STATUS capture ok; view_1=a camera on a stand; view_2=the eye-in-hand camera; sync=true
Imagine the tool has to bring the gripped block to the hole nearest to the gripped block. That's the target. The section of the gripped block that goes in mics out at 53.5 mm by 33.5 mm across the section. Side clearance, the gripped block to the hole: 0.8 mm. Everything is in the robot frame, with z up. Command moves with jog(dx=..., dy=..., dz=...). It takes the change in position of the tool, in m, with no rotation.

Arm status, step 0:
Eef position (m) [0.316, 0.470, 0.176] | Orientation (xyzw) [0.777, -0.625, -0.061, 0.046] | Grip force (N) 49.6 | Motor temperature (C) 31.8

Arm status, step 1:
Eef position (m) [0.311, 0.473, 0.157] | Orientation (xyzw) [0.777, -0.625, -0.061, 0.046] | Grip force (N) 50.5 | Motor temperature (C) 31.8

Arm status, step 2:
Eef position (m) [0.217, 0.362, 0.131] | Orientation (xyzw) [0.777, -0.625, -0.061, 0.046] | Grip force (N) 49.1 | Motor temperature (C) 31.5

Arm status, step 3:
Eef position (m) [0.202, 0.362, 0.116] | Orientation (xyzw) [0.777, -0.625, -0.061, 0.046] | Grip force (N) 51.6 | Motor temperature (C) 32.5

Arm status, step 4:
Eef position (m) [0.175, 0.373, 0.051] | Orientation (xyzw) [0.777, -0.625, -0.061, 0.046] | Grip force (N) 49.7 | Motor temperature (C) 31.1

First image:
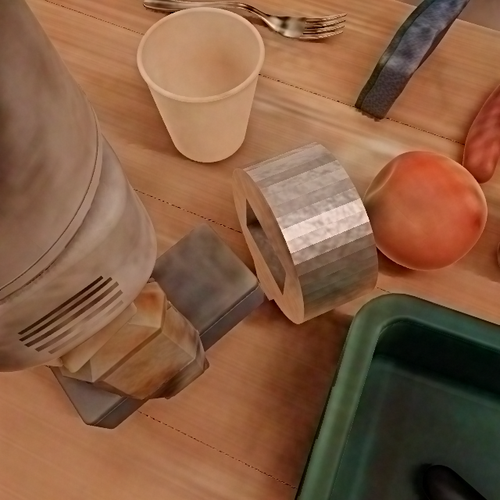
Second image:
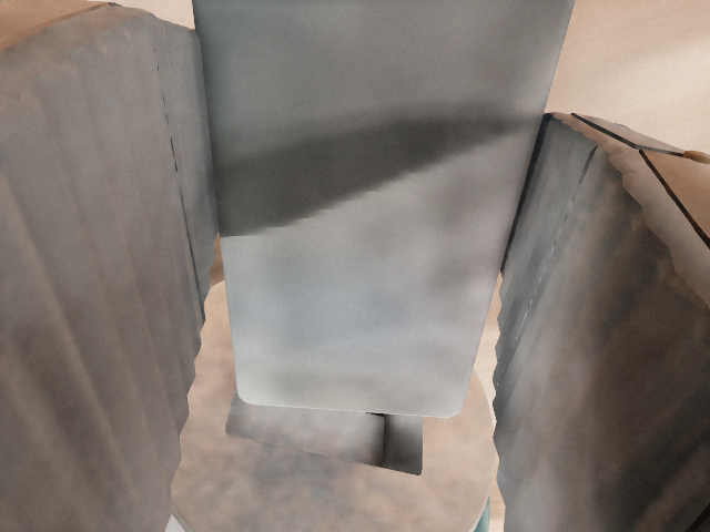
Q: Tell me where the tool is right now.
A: [0.175, 0.373, 0.051]
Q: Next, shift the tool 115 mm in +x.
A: jog(dx=0.115, dy=0.000, dz=0.000)
